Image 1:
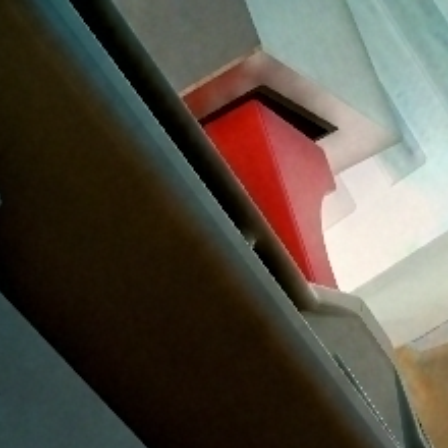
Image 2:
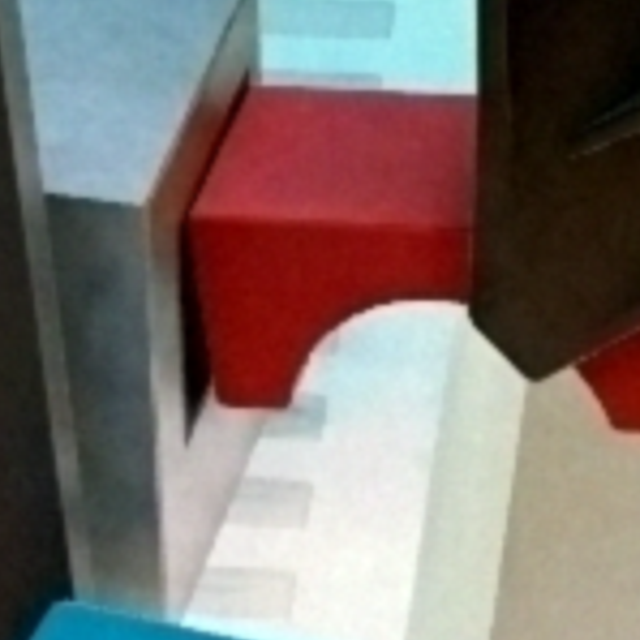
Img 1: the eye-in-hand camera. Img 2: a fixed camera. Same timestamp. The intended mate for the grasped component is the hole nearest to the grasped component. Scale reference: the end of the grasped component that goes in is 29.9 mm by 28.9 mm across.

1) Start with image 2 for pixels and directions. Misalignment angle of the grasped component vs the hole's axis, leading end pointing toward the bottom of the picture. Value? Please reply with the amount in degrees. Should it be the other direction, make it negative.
4.6
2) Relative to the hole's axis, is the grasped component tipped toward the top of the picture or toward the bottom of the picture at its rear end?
Up
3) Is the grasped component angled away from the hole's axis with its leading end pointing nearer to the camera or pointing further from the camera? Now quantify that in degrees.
Further, 4.1°
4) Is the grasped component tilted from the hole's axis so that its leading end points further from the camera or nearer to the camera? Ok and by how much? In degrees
Further, 4.1°
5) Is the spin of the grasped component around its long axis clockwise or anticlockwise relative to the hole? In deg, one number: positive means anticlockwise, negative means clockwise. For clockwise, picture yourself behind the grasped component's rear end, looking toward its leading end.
-0.9
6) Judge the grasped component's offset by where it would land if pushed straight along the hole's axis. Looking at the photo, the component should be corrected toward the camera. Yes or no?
No
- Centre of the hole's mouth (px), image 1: (222, 153)
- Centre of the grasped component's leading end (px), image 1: (221, 160)
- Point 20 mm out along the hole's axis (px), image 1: (258, 250)
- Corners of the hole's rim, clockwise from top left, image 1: (107, 177), (258, 91), (329, 131), (194, 202)
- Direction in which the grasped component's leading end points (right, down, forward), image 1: [-0.26, -0.91, 0.33]
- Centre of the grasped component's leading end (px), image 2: (232, 244)
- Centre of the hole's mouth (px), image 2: (217, 256)
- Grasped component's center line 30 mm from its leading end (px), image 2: (466, 255)
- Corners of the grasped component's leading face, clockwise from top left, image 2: (249, 80), (278, 271), (215, 409), (184, 216)
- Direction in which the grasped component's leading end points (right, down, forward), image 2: [-0.95, -0.06, 0.29]
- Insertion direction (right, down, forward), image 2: [-0.97, -0.14, 0.22]
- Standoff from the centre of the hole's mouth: 2.0 mm
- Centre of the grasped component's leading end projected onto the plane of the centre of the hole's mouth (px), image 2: (216, 242)
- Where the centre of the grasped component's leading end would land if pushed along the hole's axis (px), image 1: (218, 150)
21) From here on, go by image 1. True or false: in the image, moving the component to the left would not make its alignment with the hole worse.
False
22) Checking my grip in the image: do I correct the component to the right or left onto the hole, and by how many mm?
Right, 0.7 mm
